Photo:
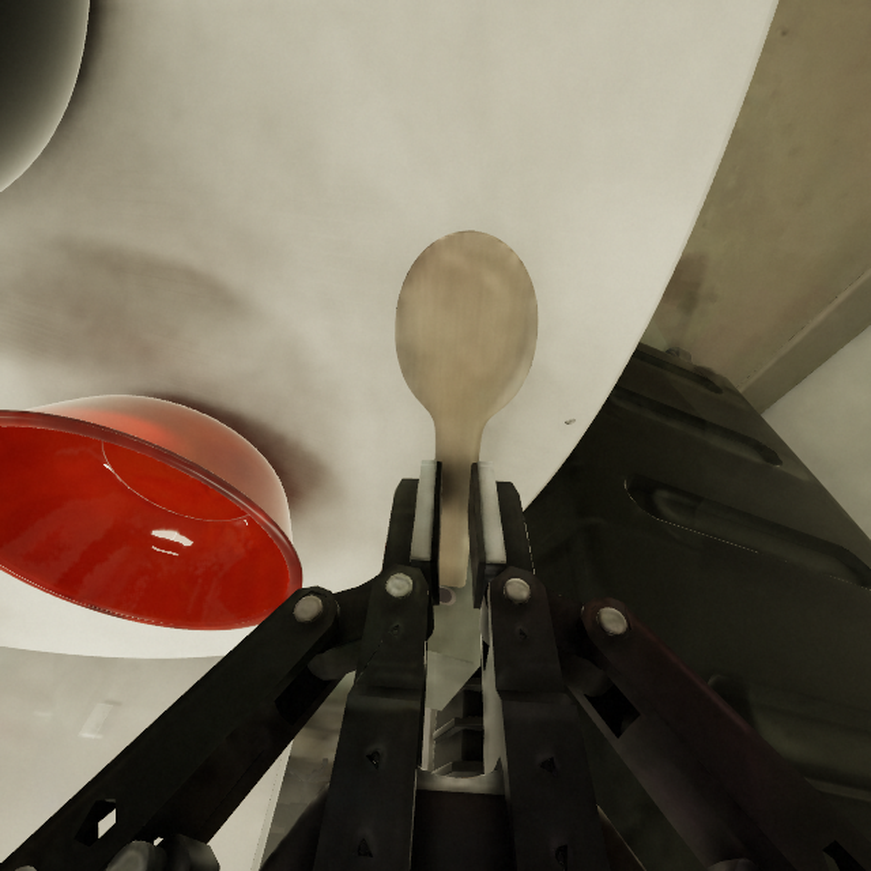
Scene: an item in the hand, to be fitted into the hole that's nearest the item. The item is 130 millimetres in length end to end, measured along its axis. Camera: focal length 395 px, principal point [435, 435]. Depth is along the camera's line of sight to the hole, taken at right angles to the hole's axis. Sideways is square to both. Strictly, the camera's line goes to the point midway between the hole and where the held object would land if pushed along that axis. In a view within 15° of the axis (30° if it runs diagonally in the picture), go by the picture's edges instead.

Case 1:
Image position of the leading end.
[448, 582]
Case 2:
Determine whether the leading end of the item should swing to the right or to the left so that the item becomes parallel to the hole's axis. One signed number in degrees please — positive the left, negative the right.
13
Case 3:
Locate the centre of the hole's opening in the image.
[433, 592]
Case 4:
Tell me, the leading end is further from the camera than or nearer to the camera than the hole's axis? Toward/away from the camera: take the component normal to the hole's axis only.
further
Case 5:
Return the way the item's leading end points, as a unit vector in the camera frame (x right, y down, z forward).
[-0.01, 0.77, 0.63]
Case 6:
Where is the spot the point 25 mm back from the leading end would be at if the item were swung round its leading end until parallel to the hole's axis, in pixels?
[466, 548]
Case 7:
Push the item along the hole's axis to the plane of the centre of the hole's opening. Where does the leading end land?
[447, 584]
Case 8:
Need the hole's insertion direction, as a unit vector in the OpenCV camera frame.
[-0.24, 0.73, 0.63]
